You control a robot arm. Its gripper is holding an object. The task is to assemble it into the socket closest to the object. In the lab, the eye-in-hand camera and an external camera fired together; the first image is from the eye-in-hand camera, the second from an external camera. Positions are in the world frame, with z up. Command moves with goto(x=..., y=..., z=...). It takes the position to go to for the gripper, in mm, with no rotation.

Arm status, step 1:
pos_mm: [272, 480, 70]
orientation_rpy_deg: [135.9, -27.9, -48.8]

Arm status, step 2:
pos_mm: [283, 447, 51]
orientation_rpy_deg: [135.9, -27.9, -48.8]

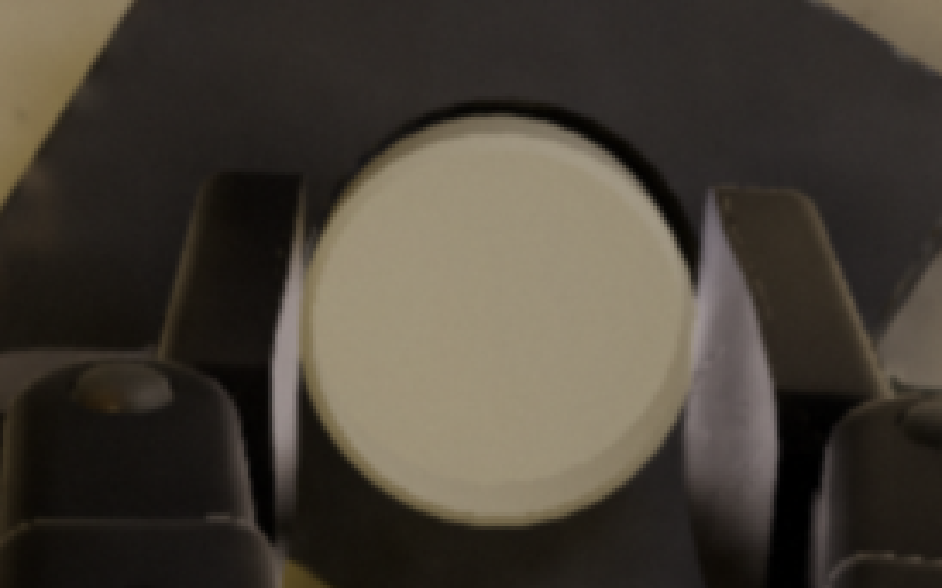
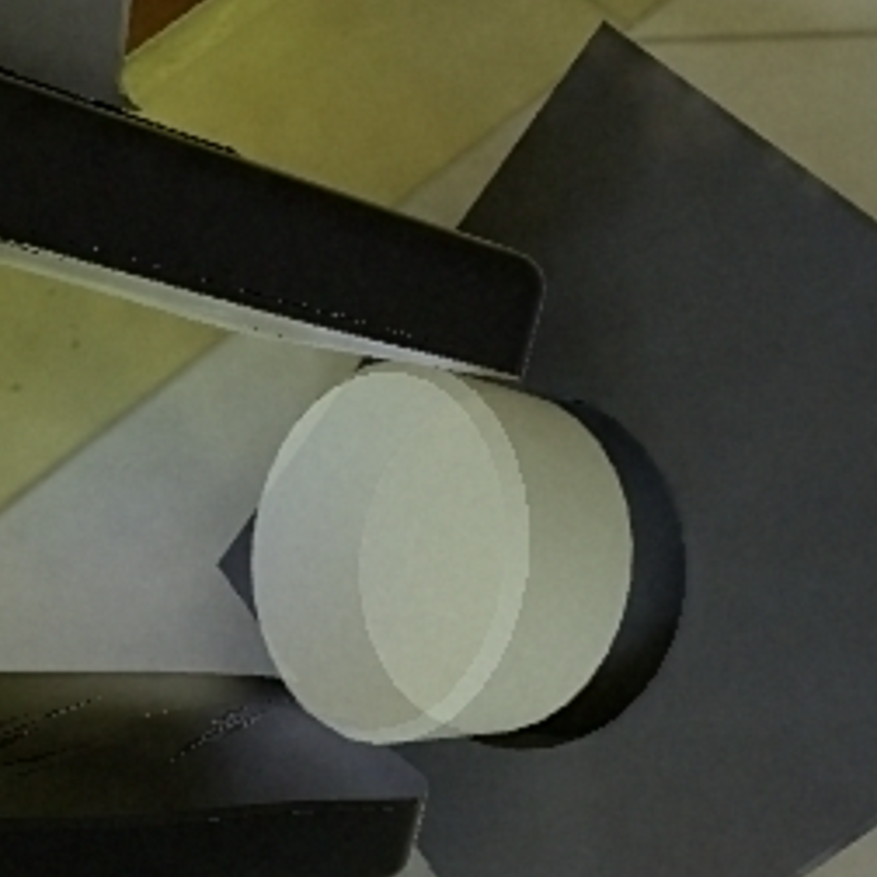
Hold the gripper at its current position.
goto(x=283, y=447, z=51)
